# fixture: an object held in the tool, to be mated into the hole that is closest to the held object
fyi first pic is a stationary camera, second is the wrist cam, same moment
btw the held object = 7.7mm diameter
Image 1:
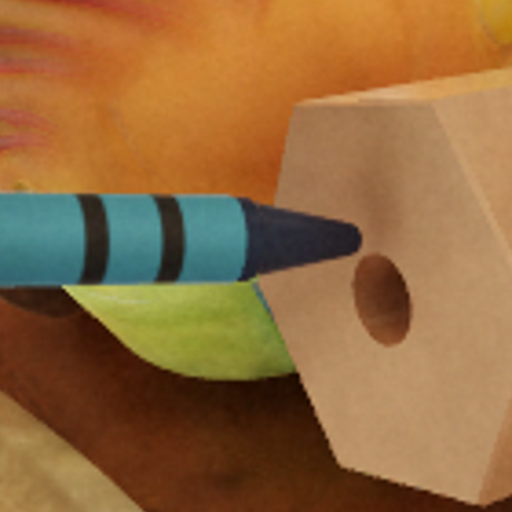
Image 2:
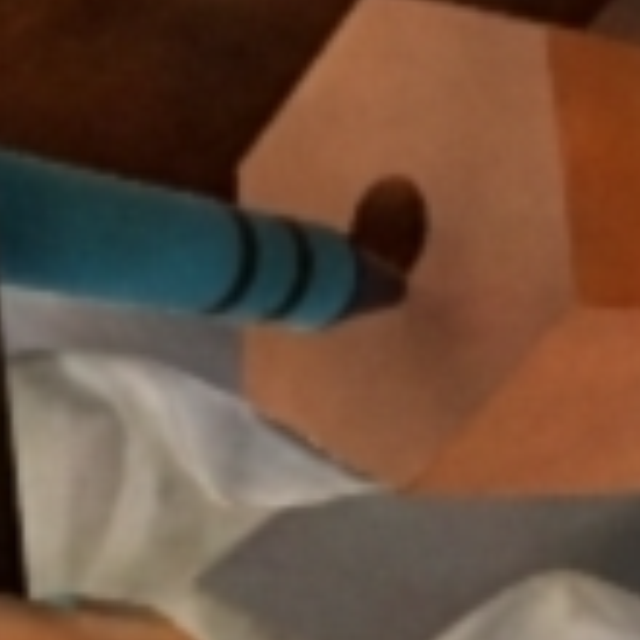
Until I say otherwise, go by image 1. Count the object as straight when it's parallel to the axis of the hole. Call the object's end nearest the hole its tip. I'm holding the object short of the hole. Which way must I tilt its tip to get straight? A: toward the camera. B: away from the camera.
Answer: B
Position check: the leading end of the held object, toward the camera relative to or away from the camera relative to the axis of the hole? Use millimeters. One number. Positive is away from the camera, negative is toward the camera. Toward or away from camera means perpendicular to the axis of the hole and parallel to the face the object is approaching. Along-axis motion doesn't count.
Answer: -1.9
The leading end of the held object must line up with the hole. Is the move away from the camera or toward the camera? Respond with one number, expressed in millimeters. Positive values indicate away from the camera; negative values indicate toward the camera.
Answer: 1.9
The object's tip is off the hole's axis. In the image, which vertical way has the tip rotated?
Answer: Down
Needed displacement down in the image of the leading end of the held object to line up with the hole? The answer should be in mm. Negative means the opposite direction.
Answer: 6.0
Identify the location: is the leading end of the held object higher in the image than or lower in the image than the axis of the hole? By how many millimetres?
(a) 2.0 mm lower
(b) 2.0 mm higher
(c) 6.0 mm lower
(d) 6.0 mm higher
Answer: d
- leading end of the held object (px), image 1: (358, 239)
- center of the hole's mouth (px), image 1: (381, 300)
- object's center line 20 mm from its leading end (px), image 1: (147, 239)
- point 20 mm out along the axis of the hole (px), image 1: (199, 349)
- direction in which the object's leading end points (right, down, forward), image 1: [0.88, -0.03, 0.47]
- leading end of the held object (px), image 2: (396, 290)
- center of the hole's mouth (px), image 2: (388, 230)
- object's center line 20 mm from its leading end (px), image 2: (250, 265)
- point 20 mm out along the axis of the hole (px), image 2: (193, 202)
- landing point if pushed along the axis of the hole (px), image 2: (415, 292)
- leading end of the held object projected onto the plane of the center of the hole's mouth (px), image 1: (377, 234)
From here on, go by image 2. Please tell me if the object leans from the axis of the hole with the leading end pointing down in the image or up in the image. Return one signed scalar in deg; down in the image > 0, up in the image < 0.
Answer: 1.9
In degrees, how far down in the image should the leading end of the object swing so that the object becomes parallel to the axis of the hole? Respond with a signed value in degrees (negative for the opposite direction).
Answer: -1.9
